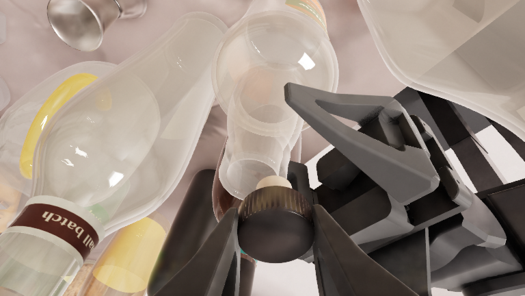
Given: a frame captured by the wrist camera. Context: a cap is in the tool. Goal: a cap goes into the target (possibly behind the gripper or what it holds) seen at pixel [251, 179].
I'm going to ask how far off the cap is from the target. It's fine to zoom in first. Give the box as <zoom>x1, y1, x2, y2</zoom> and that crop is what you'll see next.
<zoom>170, 106, 360, 296</zoom>
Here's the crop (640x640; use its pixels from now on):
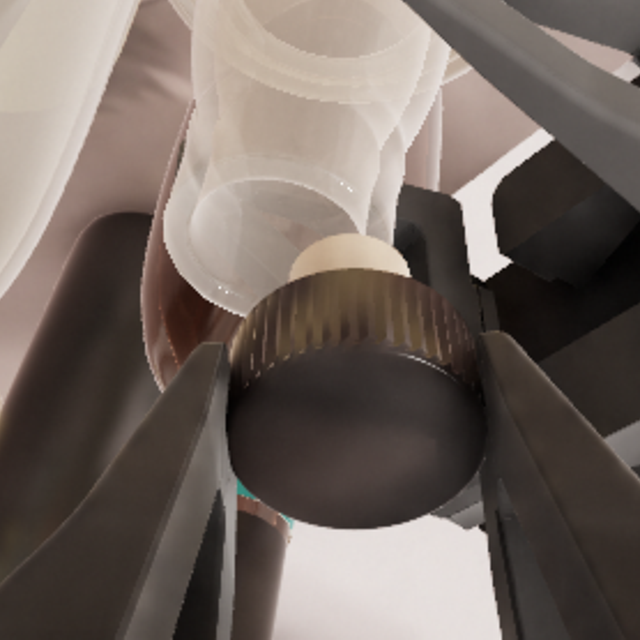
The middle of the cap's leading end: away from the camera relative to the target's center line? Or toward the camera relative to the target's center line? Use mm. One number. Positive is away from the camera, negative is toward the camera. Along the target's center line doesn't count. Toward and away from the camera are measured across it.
0
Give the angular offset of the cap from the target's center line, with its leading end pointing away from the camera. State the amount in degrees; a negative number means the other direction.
+8.2
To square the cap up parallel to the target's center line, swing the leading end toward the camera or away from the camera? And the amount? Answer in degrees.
8.2° toward
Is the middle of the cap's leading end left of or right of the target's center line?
Right
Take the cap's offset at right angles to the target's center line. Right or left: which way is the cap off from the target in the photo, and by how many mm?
Right, 10 mm
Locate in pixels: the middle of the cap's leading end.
(349, 277)
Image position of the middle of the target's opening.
(274, 248)
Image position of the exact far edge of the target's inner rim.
(266, 307)
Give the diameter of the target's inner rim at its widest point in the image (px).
177
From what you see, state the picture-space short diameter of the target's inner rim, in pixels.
124
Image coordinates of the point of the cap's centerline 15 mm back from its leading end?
(352, 362)
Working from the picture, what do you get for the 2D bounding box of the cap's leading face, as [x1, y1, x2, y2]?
[289, 229, 409, 323]
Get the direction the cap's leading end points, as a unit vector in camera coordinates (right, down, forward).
[0.01, -0.52, 0.85]
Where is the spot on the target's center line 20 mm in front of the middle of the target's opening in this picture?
(248, 373)
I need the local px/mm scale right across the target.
7.7
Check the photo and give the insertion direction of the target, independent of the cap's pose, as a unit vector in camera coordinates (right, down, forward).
[0.12, -0.62, 0.77]
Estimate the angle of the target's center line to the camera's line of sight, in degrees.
45.9
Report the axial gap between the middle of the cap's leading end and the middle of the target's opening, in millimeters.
3
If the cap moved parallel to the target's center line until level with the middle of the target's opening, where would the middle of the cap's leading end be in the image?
(351, 262)
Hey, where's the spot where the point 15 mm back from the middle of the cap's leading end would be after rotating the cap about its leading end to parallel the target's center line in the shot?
(337, 372)
